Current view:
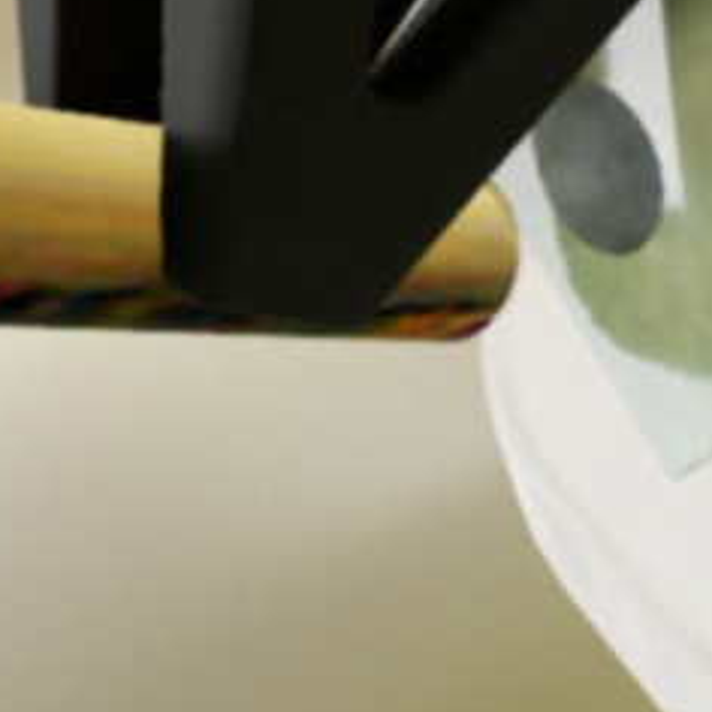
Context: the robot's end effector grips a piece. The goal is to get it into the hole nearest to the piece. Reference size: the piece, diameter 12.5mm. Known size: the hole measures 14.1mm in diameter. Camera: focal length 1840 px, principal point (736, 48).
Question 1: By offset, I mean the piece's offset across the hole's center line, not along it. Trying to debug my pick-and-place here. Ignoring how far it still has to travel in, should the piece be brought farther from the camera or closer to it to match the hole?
Closer
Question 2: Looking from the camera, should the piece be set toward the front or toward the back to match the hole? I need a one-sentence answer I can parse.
It should be set toward the front.
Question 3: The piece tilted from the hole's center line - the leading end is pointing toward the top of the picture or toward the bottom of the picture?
Down
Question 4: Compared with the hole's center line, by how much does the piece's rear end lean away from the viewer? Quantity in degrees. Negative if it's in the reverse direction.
-13.5
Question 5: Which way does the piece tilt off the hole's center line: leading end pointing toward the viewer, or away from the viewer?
Away
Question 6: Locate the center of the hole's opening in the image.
(596, 168)
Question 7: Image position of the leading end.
(463, 255)
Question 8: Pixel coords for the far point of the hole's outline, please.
(544, 190)
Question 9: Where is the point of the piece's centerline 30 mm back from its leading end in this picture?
(107, 224)
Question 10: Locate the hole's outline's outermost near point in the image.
(653, 143)
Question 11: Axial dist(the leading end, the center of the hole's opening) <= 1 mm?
No
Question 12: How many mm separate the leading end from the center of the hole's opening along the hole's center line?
13.4 mm
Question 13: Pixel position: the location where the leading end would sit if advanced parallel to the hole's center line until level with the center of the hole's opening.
(595, 199)
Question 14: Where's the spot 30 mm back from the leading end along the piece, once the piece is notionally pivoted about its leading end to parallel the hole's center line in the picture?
(88, 417)
